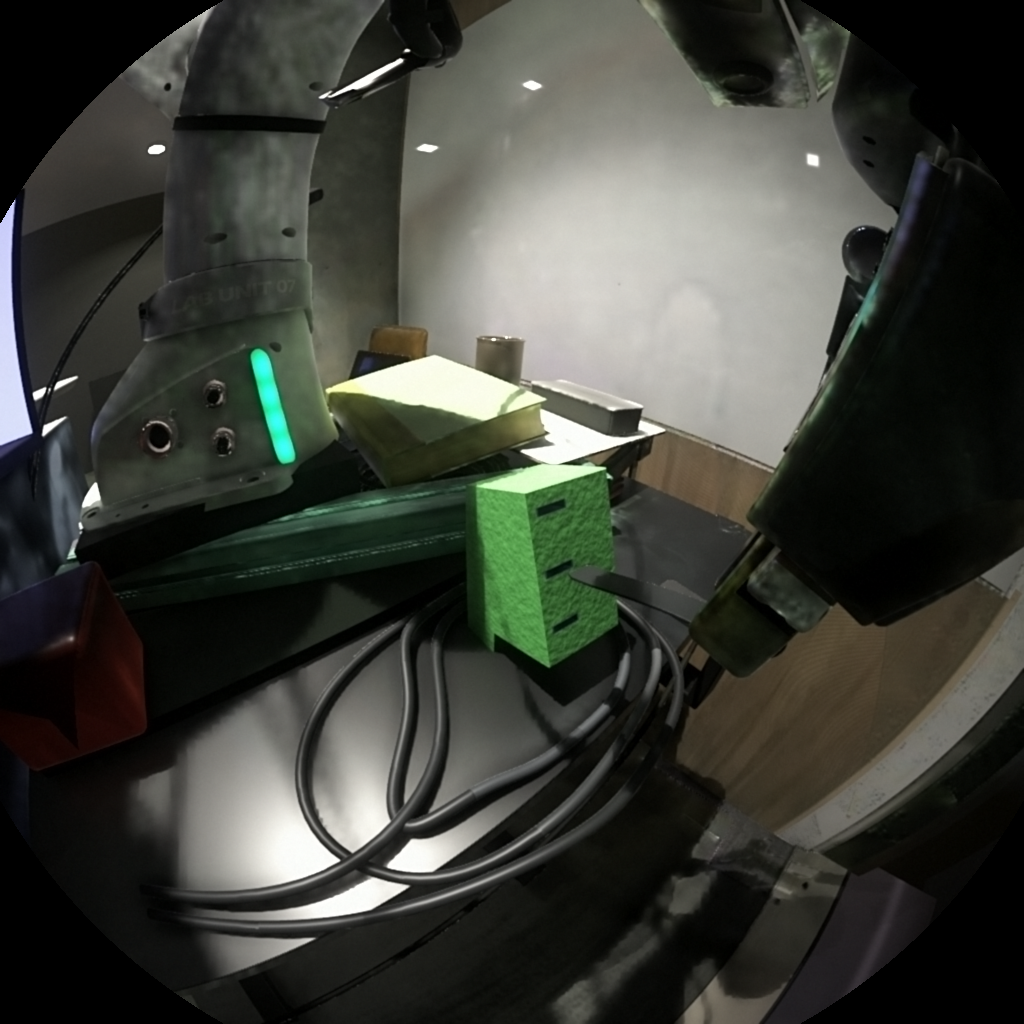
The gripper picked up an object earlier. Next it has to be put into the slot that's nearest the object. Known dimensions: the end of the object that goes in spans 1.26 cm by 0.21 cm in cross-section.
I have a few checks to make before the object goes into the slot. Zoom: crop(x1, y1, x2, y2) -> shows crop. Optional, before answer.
crop(480, 460, 680, 660)
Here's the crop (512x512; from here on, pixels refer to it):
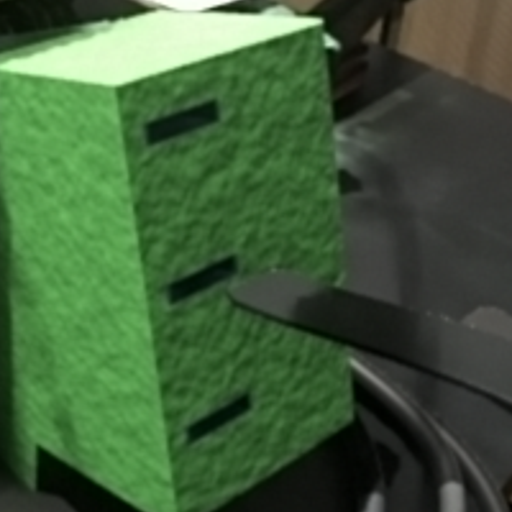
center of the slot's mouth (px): [203, 279]
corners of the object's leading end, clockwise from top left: [222, 290], [276, 266], [276, 274], [222, 298]
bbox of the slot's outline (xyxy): [169, 254, 235, 304]
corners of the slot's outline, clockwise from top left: [169, 284], [233, 254], [235, 274], [172, 304]
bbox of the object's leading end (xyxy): [222, 266, 276, 298]
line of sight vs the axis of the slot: 45°
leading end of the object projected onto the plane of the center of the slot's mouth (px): [191, 262]
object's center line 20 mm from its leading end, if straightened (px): [350, 314]
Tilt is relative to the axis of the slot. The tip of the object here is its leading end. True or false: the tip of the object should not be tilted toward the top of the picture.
True
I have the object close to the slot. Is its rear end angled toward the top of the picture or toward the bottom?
Bottom
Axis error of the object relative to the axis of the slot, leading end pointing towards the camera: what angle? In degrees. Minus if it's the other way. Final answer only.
2
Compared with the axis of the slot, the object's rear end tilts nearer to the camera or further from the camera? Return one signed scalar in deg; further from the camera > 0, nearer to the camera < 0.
2
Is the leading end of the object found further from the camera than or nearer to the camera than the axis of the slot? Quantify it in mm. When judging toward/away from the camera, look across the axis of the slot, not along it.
3.8 mm nearer
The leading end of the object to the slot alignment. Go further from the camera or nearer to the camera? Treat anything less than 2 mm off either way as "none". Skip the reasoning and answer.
further
